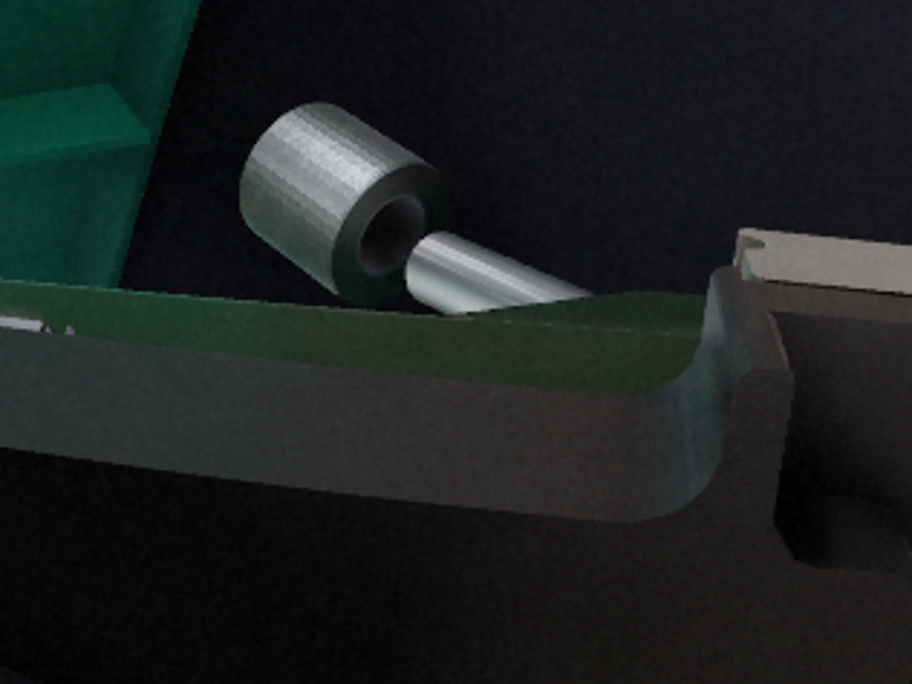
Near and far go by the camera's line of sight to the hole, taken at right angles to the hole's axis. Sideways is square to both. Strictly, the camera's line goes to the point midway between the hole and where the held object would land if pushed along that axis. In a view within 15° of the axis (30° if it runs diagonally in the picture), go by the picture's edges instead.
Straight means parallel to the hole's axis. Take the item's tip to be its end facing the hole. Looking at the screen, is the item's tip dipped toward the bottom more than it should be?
Yes
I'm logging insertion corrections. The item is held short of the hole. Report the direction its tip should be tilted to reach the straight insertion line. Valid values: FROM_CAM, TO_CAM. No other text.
TO_CAM
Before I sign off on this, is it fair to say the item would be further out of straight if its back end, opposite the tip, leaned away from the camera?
No
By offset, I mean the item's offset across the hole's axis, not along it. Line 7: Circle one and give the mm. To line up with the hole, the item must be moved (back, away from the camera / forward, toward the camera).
Forward, toward the camera, 1.8 mm
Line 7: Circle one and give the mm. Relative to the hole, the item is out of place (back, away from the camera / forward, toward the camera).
Back, away from the camera, 1.8 mm
